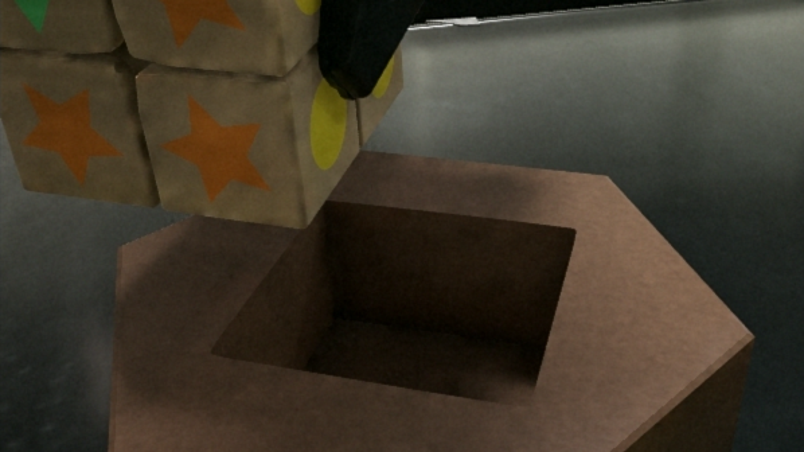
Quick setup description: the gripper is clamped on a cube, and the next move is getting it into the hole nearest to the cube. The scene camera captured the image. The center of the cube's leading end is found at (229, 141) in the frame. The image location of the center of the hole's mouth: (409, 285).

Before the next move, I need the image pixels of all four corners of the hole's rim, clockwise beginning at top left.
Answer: (324, 198), (578, 228), (529, 408), (205, 354)
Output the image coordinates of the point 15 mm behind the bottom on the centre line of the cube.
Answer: (215, 61)
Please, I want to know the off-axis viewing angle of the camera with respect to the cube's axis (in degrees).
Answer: 63°
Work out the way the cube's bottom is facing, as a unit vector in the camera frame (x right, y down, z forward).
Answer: [0.03, 0.83, 0.56]
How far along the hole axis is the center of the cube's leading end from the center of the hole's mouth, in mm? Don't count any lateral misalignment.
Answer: 23 mm
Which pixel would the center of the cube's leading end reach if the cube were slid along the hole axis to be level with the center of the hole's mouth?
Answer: (245, 251)
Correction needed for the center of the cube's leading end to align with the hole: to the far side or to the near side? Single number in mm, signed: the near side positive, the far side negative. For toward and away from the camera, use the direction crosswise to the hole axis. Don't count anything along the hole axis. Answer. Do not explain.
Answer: 17
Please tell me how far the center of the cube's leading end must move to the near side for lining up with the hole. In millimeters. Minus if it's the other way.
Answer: 17
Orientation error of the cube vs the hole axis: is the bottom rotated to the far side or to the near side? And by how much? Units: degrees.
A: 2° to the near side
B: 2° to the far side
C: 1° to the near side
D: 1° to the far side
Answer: B
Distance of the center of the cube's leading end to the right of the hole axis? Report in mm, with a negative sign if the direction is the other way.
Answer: -29
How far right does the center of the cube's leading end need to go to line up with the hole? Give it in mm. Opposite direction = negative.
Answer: 29
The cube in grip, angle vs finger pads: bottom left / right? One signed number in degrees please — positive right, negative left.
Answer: -1
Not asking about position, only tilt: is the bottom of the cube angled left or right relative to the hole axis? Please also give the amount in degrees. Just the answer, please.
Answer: right, 1°
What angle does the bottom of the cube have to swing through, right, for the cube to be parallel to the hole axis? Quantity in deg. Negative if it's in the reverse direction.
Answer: -1
